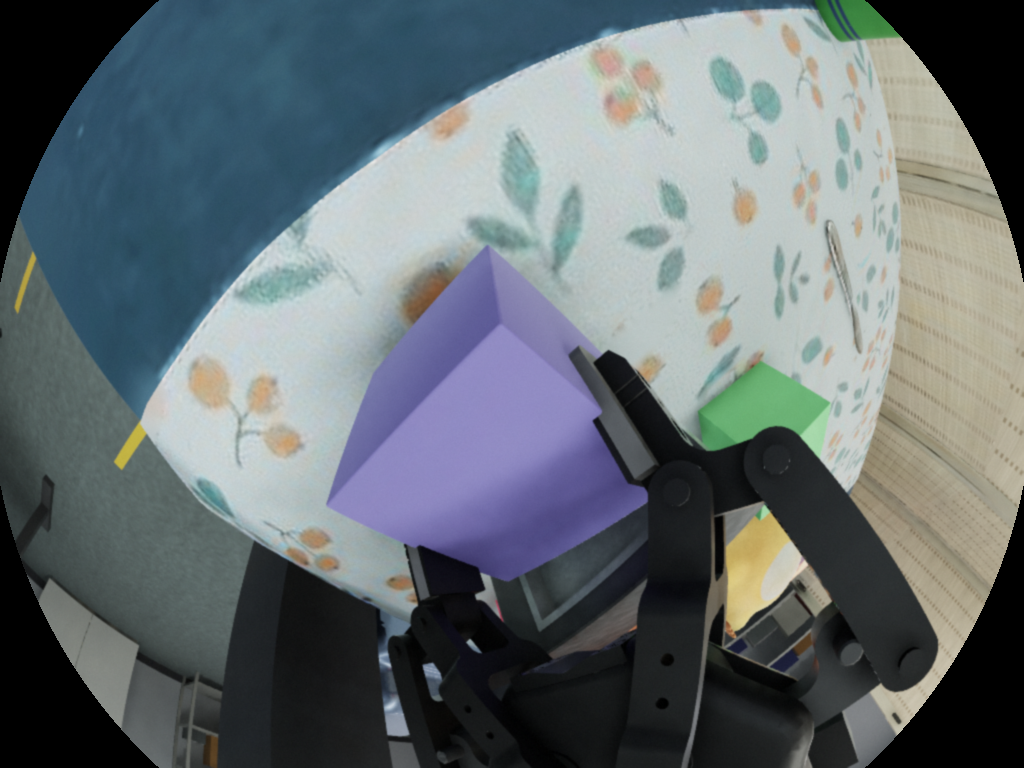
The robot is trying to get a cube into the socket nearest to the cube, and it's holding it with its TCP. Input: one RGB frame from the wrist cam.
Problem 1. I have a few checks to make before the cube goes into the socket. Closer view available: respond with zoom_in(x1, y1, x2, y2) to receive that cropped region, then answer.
zoom_in(260, 138, 890, 768)
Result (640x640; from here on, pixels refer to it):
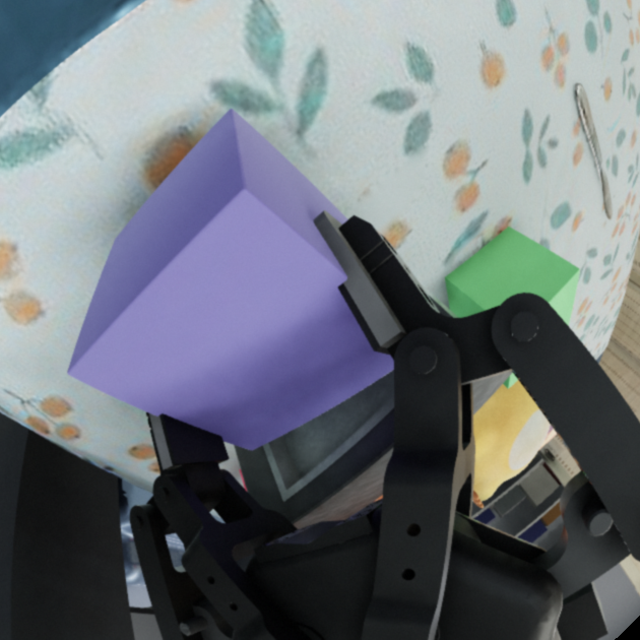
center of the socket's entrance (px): (313, 367)
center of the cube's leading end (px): (309, 332)
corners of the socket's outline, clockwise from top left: (332, 256), (427, 359), (286, 490), (242, 368)
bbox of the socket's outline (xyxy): [242, 256, 427, 490]
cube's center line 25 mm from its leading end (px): (263, 301)
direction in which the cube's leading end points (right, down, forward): [0.71, 0.55, 0.45]
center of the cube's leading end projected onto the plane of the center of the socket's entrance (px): (327, 340)

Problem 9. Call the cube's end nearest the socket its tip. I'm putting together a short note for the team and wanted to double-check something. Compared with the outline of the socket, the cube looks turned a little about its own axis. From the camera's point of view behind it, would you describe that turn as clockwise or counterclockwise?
Clockwise

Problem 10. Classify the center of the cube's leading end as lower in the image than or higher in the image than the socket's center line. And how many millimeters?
12 mm higher

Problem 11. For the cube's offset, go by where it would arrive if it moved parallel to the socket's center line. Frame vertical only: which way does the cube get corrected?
Toward the bottom

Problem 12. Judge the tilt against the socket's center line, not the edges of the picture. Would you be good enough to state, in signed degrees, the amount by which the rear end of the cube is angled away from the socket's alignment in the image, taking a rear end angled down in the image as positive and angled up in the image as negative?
-8°

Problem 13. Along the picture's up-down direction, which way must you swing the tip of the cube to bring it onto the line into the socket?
Upward

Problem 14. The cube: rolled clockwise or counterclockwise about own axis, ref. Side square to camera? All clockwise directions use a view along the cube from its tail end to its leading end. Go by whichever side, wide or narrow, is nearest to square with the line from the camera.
clockwise

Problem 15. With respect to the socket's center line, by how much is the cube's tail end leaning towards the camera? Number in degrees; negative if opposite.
1

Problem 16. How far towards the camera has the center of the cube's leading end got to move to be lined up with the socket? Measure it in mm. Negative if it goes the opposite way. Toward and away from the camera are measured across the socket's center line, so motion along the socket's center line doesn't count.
-2

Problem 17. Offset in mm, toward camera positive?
2 mm
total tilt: 8°
